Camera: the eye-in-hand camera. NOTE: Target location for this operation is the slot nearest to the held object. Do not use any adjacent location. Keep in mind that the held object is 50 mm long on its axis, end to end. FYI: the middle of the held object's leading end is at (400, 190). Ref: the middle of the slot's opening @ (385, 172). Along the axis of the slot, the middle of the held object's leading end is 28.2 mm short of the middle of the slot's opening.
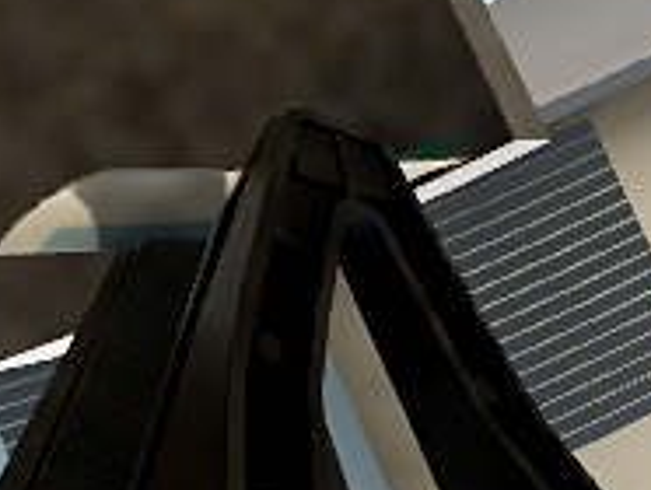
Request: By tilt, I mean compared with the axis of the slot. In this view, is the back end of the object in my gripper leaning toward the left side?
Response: Yes
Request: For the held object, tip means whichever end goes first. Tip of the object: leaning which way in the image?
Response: Right
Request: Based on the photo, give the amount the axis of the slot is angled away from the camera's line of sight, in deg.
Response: 16°
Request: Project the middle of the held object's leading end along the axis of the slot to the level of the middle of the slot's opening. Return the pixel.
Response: (452, 183)
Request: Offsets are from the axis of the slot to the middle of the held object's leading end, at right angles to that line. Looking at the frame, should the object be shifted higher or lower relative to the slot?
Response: Higher
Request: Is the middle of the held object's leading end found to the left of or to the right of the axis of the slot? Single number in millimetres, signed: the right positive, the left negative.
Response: 9.7
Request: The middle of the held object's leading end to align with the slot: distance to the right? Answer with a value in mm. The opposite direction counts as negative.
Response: -9.7
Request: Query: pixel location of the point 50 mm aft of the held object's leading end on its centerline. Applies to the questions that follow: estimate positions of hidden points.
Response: (44, 207)
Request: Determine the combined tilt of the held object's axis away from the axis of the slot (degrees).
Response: 26°
